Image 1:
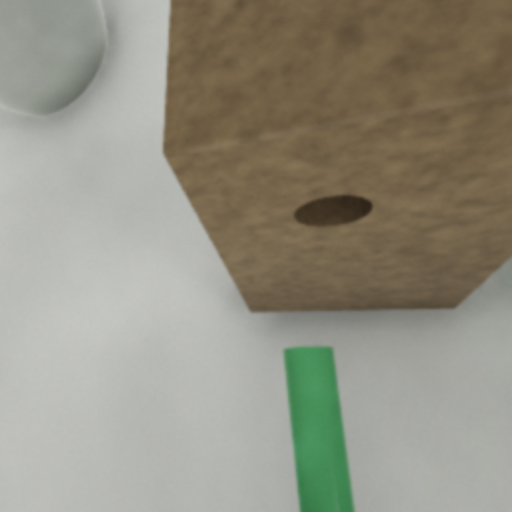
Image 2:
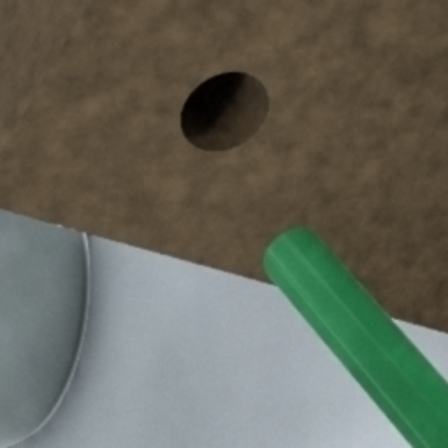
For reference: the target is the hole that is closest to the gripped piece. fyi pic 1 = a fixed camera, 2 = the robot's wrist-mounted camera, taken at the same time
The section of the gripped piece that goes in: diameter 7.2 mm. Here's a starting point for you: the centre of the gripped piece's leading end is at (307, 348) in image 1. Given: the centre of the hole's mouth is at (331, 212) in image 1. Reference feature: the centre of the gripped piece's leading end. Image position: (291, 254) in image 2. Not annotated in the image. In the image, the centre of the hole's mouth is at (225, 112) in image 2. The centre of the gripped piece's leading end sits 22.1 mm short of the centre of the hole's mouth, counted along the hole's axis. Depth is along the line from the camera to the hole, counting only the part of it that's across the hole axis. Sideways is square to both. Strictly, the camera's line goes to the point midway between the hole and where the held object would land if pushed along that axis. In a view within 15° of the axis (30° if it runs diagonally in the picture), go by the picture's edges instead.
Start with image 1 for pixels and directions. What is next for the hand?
Tilt the gripped piece's back end 3.5° left and 3.9° to the near side, pivoting on its leading end. Shift the gripped piece 4.7 mm right and 2.2 mm to the near side. Then guide it straight in.
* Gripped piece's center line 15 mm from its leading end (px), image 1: (319, 449)
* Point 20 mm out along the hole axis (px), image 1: (340, 332)
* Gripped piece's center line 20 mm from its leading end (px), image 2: (380, 356)
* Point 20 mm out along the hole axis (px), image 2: (290, 206)
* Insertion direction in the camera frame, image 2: [-0.47, -0.60, 0.65]
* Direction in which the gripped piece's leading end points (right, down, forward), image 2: [-0.55, -0.56, 0.62]
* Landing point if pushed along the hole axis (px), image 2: (220, 148)
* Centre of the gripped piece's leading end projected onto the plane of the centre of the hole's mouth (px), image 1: (300, 221)

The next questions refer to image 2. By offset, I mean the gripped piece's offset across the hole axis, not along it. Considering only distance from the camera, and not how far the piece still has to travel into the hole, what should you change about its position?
Move it closer to the camera
